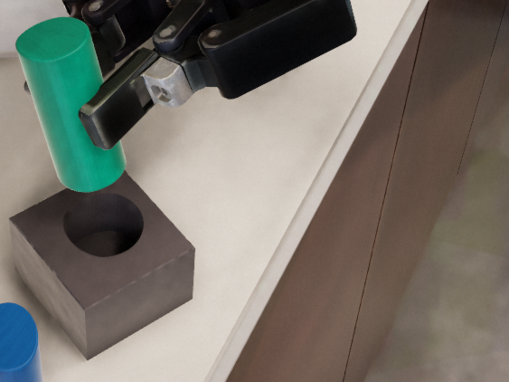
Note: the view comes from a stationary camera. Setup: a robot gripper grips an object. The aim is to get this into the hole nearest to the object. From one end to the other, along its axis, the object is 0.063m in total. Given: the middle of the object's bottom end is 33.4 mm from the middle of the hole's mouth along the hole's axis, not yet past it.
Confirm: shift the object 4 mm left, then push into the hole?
No. That move goes the wrong way. Swing the object's top 12° right and 11° to the near side, pivoting on its lower end. Move the object 4 mm right. Then push it straight in.
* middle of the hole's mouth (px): (103, 224)
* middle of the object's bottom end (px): (92, 169)
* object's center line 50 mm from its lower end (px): (60, 66)
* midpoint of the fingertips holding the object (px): (67, 116)
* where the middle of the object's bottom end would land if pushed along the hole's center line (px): (94, 222)
